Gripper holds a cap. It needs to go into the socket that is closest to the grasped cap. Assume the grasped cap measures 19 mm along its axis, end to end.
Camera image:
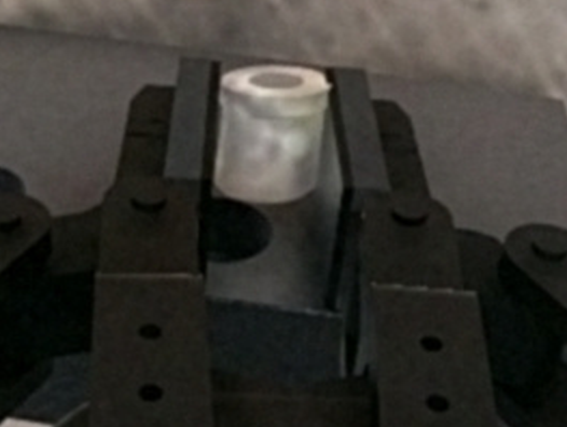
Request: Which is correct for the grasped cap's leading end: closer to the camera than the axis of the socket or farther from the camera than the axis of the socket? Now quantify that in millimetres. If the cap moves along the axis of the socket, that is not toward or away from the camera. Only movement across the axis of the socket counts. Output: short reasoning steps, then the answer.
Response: Leading end at (262, 189), socket at (216, 228)
Gap along the axis ≈ 6.2 mm
Pushed straight in, it lands at (258, 221)
Its miss has a component of 11.8 px farther from the camera
Scale that way ≈ 3.43 px/mm
Offset = 11.8 / 3.43 = 3.4 mm
=> Farther, 3.4 mm

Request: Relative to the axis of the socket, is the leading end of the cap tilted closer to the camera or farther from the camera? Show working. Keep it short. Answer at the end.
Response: If it were straight, the cap would be seen about 58° from end-on
It's seen about 70° from end-on
Its rear end leans 70 - 58 = 12° farther from the camera, so its leading end points closer to the camera
=> Closer

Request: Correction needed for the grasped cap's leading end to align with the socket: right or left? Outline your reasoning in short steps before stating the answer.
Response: Leading end at (262, 189), socket at (216, 228)
Gap along the axis ≈ 6.2 mm
Pushed straight in, it lands at (258, 221)
Its miss has a component of 41.3 px right
Scale that way ≈ 6.13 px/mm
Offset = 41.3 / 6.13 = 6.7 mm
=> Left

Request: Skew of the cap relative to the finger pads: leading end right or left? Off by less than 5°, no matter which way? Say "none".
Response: none
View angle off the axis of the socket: 56°
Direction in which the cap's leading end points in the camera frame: [-0.13, 0.95, 0.29]
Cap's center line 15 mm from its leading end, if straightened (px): (272, 107)
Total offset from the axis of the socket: 7.6 mm
